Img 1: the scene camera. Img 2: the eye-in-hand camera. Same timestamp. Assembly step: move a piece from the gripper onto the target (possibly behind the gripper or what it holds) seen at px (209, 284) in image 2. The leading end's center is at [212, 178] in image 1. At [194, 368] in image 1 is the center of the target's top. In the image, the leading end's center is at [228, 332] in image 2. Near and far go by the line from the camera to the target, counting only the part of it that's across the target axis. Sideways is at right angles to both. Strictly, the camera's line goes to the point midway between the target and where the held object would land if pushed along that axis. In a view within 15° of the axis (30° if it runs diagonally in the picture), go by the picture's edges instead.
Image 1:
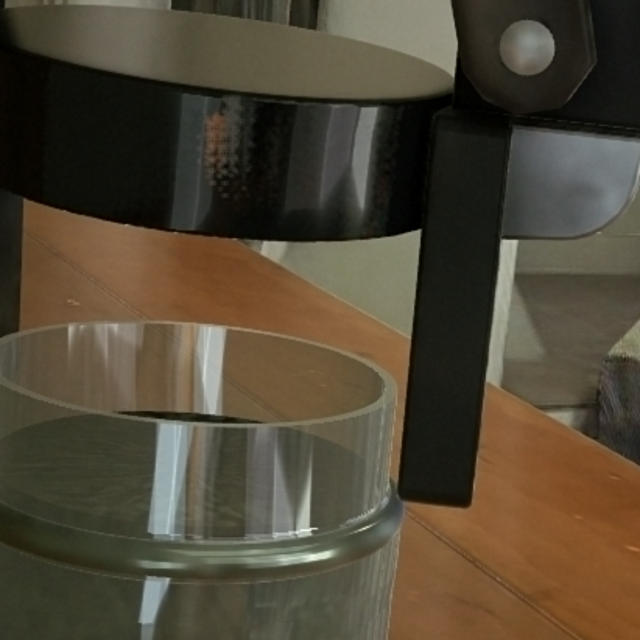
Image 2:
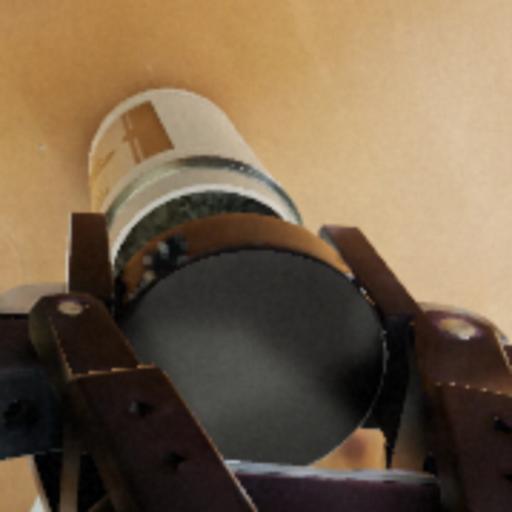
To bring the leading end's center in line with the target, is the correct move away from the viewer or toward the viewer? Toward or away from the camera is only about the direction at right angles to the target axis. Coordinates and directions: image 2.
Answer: Toward
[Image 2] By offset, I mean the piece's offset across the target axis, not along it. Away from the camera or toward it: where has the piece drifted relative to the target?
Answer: Away from it
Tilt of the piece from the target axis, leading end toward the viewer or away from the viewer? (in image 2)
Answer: Toward
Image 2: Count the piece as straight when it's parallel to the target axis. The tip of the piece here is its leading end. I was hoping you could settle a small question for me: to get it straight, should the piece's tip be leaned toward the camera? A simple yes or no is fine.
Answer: No
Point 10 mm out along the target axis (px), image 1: [200, 268]
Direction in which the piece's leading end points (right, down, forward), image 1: [-0.15, 0.93, 0.34]
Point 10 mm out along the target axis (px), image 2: [217, 307]
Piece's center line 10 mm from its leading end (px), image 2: [240, 365]
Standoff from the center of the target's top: 19 mm
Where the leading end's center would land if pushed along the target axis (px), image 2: [211, 287]
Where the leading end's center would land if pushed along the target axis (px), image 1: [199, 370]
